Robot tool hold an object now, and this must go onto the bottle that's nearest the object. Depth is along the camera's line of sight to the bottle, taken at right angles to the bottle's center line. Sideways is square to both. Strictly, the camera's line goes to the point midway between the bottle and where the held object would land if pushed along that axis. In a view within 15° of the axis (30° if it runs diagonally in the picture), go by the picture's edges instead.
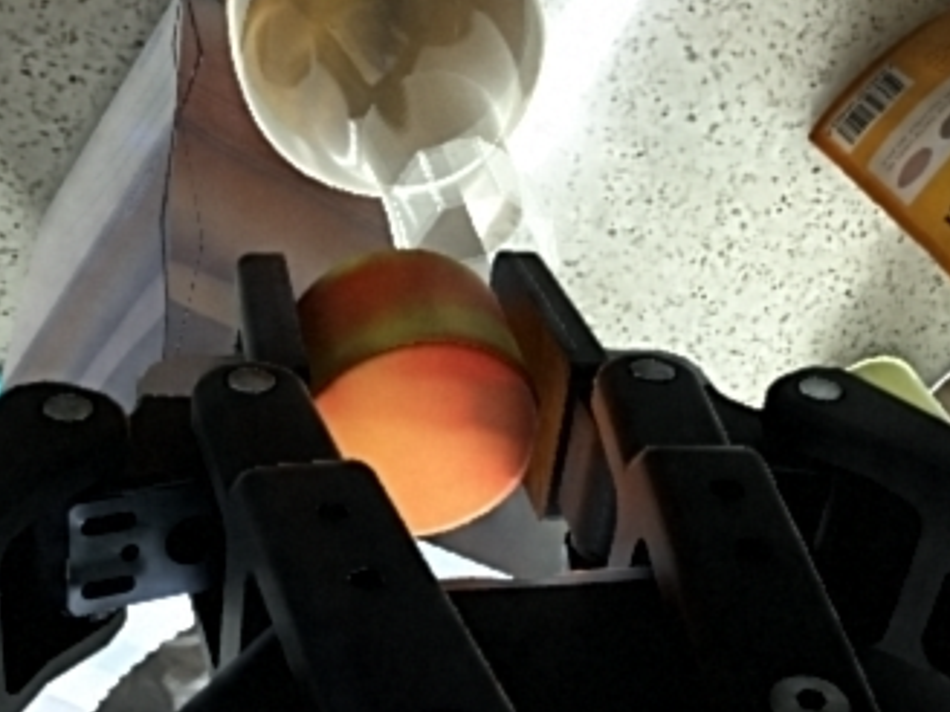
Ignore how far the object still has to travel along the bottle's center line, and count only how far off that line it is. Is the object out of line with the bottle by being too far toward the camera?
Yes
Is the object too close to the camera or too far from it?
Too close
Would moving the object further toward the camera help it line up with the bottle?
No
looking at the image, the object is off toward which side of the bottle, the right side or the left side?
the left side
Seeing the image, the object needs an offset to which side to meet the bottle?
The right
